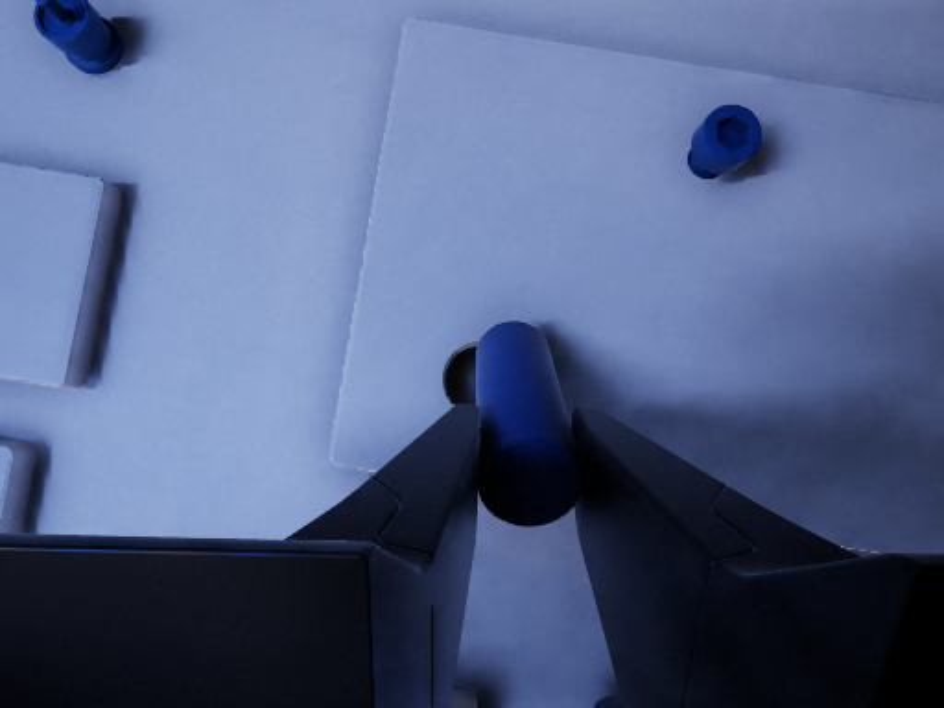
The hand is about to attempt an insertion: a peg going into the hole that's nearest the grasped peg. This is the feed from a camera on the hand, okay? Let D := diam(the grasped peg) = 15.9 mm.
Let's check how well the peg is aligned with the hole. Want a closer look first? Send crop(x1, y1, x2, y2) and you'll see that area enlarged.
crop(330, 30, 810, 510)
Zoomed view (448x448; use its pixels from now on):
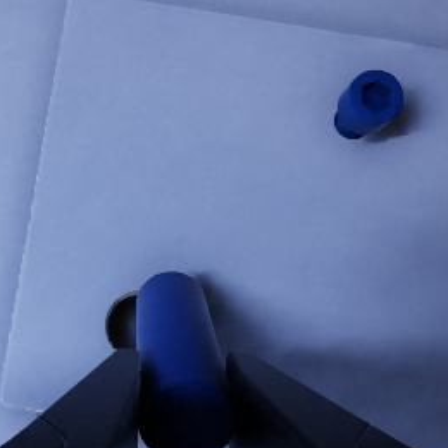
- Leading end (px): [170, 302]
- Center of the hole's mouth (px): [140, 325]
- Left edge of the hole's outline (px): [105, 325]
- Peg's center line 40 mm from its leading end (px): [183, 394]
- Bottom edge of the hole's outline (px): [140, 360]
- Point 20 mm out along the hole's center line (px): [142, 323]
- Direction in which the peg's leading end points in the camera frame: [0.00, -0.40, 0.92]
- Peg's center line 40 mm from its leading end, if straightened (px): [188, 287]
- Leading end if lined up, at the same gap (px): [141, 324]
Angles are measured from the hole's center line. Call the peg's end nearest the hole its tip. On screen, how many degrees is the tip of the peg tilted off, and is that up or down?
27°, up
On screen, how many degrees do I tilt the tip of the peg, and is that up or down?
27°, down
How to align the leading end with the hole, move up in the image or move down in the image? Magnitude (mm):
Down, 5.1 mm
